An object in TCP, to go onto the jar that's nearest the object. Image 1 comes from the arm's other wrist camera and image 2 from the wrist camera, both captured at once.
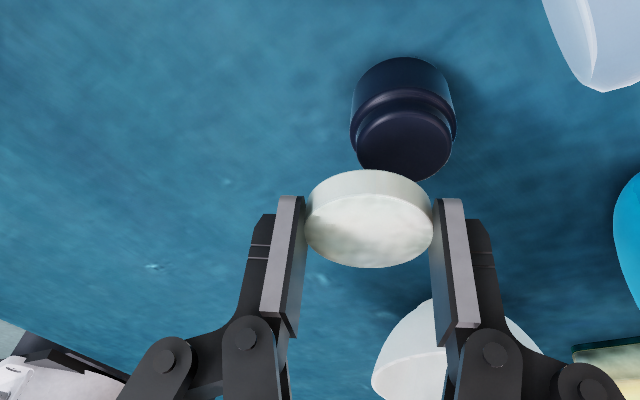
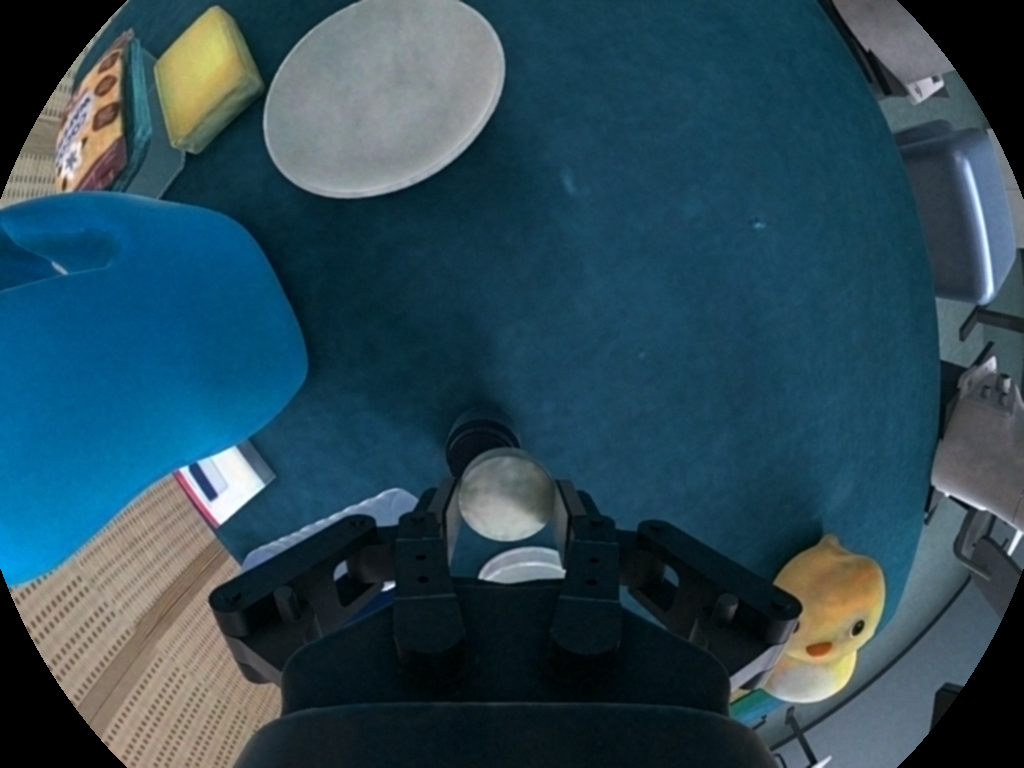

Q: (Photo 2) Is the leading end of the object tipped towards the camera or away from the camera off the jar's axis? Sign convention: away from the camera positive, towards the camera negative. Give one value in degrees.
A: 4

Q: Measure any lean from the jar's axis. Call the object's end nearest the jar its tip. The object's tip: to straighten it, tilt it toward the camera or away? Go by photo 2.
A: Toward, by 4°.

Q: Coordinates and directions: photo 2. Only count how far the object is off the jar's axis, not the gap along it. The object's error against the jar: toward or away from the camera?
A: Toward

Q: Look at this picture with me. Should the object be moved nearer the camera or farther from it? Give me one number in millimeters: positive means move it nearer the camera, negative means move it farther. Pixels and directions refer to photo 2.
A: -3 mm

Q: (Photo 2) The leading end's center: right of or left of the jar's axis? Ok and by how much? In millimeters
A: Right, 12 mm

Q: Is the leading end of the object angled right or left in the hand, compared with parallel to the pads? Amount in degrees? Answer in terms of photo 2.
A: 0°

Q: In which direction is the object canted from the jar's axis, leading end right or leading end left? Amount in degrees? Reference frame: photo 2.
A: Right, 1°
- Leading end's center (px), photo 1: (367,210)
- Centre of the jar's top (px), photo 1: (403,152)
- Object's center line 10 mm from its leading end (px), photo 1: (367,236)
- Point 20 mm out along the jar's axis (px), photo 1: (406,191)
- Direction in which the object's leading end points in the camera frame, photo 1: [0.08, -0.78, 0.62]
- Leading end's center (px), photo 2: (506,490)
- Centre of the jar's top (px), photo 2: (481,464)
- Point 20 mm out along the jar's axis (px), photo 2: (479,485)
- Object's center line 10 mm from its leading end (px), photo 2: (506,501)
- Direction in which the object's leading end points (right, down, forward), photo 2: [-0.01, -0.18, 0.98]
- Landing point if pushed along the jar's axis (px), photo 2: (507,462)
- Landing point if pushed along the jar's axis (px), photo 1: (368,156)
